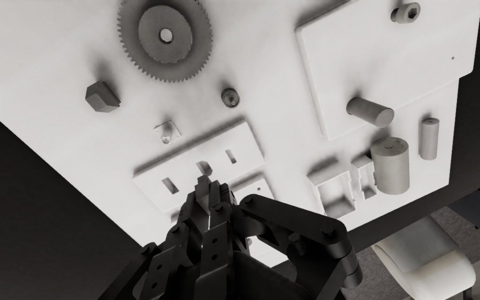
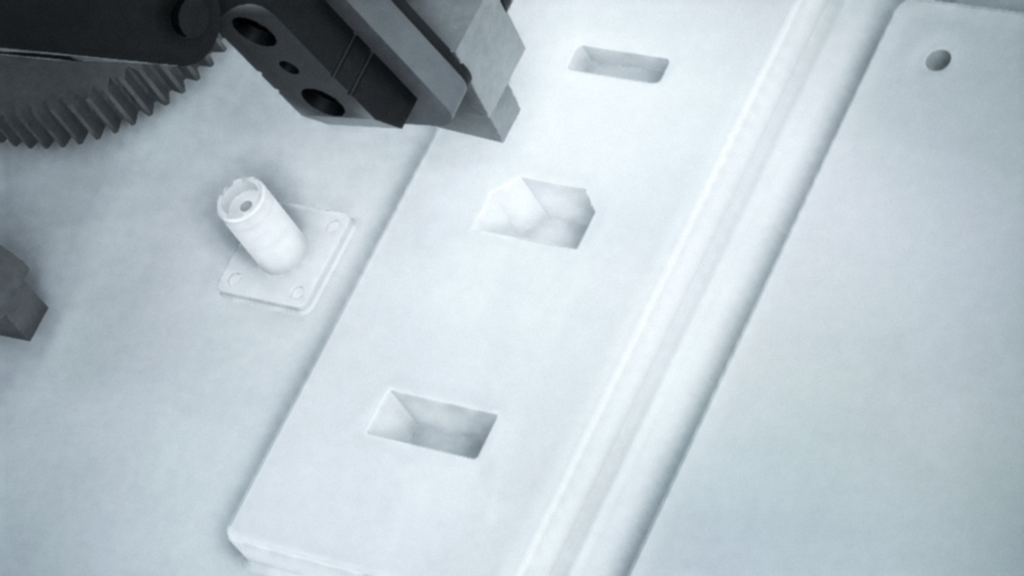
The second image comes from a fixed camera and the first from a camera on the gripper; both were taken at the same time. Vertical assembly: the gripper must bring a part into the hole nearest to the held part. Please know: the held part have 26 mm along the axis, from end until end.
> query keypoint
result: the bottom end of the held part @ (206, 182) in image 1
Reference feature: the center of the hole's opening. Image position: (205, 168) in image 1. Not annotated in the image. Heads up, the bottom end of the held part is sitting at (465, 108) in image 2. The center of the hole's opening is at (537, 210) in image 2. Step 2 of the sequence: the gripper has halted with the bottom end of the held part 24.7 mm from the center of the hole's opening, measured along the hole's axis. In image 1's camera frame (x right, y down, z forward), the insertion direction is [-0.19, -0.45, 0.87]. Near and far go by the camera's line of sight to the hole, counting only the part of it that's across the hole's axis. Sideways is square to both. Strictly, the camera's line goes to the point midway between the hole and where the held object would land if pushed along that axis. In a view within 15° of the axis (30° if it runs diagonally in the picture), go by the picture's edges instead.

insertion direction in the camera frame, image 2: [0.39, 0.54, 0.75]

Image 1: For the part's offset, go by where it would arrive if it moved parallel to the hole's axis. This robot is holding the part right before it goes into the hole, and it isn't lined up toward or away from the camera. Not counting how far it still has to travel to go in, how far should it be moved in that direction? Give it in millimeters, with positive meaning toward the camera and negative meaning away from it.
-1.7 mm
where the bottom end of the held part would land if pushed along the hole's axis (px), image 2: (531, 204)
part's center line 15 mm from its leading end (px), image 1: (208, 194)
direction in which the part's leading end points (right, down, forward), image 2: [0.29, 0.52, 0.80]

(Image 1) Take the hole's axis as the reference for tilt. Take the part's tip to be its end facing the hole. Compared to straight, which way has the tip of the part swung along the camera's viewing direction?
Toward the camera

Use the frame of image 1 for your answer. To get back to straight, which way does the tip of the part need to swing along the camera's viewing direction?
Away from the camera
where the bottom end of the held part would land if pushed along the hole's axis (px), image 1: (205, 167)

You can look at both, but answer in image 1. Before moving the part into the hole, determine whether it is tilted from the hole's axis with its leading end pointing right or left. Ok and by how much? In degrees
left, 3°

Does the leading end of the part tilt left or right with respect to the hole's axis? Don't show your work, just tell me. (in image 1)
left
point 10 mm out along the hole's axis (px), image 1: (205, 174)
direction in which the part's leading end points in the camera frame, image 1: [-0.24, -0.54, 0.81]
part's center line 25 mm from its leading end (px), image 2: (410, 5)
